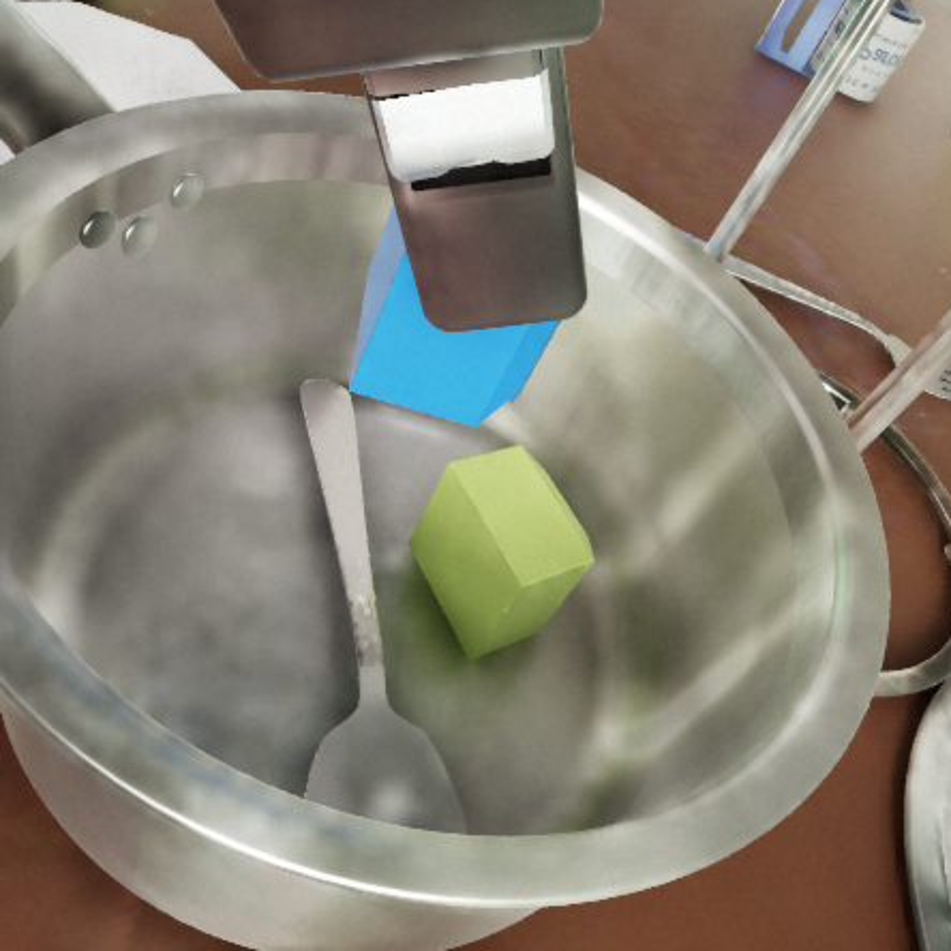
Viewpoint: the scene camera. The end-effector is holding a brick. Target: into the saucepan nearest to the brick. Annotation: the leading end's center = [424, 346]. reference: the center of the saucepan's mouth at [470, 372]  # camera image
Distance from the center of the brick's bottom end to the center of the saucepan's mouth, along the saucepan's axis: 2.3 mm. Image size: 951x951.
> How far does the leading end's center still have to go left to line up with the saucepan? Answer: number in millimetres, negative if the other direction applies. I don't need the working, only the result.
-8.4
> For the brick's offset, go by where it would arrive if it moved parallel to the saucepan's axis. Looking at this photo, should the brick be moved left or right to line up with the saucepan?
It should be moved right.
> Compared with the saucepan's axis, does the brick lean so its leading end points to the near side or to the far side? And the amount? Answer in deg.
6 deg to the near side
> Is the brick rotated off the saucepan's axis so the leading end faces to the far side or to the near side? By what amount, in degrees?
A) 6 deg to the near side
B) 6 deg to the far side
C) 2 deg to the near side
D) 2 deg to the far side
A
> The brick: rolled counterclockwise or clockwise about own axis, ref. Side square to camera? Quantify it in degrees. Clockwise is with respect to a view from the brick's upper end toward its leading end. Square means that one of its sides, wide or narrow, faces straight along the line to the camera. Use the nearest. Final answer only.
12 deg counterclockwise
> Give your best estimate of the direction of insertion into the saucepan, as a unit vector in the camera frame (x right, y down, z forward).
[-0.38, 0.65, 0.66]
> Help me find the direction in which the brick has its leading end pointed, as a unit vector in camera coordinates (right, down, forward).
[-0.41, 0.70, 0.58]
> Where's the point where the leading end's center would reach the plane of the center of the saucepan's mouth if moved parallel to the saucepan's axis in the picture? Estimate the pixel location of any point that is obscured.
[420, 356]
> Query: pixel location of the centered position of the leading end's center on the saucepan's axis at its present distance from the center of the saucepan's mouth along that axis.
[475, 362]
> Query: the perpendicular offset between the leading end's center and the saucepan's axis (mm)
8.5
